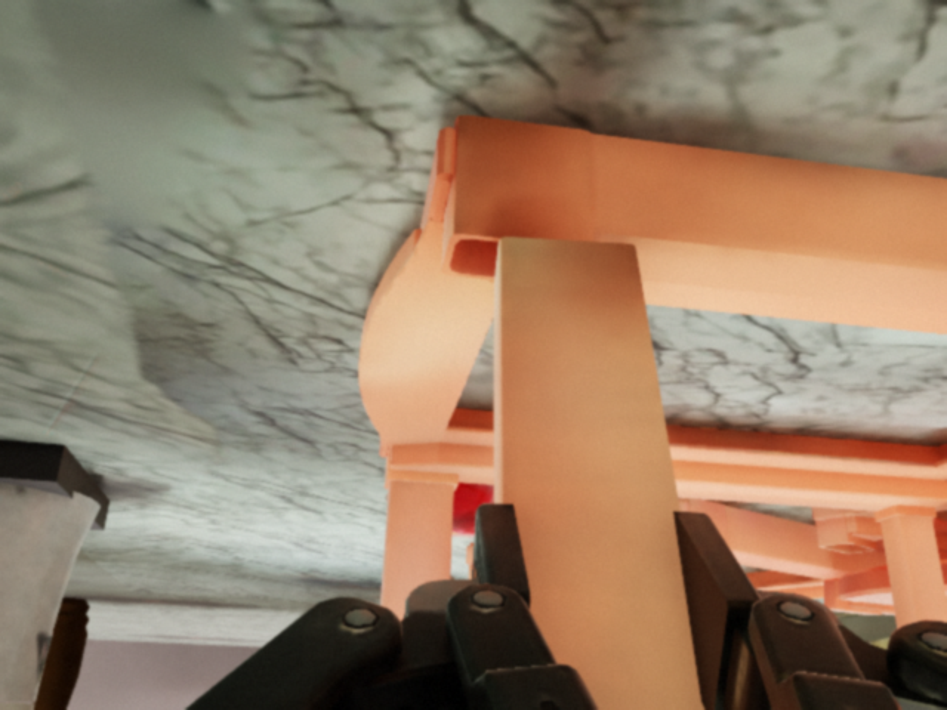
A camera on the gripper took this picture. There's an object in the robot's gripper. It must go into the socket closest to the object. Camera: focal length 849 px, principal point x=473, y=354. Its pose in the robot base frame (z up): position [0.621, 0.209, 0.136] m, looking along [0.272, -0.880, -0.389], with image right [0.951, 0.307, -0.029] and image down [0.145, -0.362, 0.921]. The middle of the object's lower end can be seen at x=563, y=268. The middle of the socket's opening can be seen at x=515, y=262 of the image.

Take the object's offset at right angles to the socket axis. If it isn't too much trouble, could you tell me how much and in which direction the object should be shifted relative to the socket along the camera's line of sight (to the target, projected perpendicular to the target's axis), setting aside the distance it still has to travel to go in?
11 mm away from the camera
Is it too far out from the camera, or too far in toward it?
Too far in toward the camera, 11 mm.
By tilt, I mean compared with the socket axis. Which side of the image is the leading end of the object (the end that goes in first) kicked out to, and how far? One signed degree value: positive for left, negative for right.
2°
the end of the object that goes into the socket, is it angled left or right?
left
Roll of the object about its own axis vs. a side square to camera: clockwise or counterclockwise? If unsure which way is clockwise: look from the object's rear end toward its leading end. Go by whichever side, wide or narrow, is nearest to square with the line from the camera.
clockwise
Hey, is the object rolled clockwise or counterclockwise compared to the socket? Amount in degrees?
counterclockwise, 6°
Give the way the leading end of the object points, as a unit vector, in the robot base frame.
[0.09, -0.31, -0.95]
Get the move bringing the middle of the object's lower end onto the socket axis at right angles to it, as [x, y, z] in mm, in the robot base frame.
[-7.8, -15.3, 0.0]
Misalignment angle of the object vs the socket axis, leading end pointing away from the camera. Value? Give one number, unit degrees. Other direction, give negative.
19
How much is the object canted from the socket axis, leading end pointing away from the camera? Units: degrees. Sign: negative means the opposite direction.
19
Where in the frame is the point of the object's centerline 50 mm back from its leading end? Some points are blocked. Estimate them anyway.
x=575, y=416
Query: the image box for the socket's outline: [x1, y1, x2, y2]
[447, 236, 588, 284]
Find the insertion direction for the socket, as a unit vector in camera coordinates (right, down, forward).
[0.03, -0.92, 0.39]
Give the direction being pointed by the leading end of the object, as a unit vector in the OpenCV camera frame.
[0.02, -0.74, 0.67]
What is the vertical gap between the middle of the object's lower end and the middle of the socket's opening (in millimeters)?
8 mm
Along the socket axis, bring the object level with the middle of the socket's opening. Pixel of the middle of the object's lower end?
x=562, y=241
